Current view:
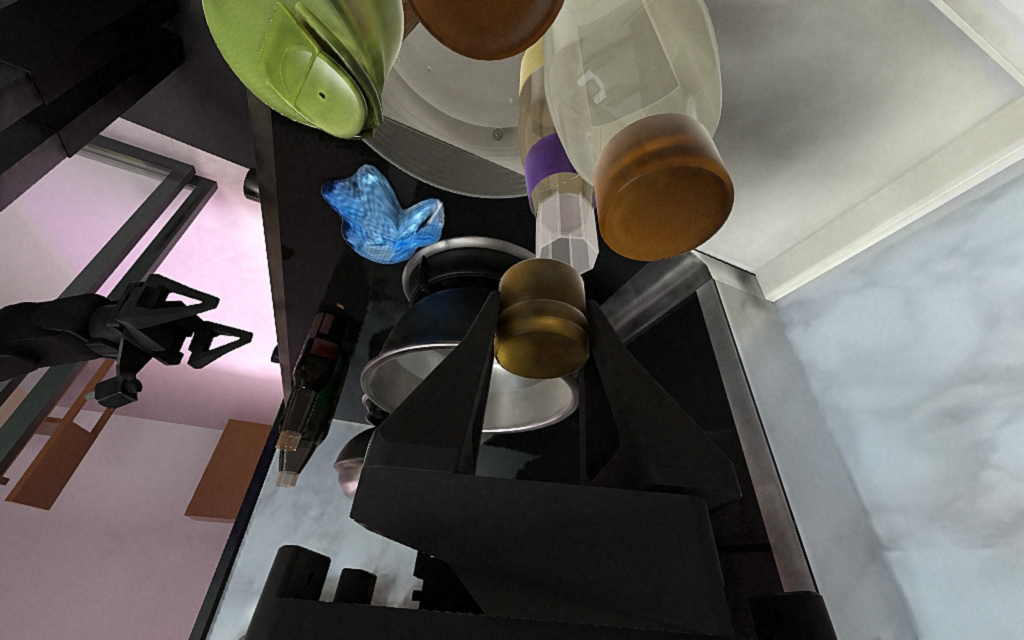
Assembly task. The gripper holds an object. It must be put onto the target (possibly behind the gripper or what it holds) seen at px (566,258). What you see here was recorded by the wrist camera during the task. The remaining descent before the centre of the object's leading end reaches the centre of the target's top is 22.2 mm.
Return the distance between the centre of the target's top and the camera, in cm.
17.4 cm
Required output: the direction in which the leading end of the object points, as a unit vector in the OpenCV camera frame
[0.05, -0.79, 0.61]
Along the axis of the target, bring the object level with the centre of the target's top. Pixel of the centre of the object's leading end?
(541, 248)
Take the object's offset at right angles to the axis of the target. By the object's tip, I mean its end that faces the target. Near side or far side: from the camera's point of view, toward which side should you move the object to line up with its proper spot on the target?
Far side
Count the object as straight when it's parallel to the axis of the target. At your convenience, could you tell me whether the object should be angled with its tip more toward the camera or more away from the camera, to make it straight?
Toward
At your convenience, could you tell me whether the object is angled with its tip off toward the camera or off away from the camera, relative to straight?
Away
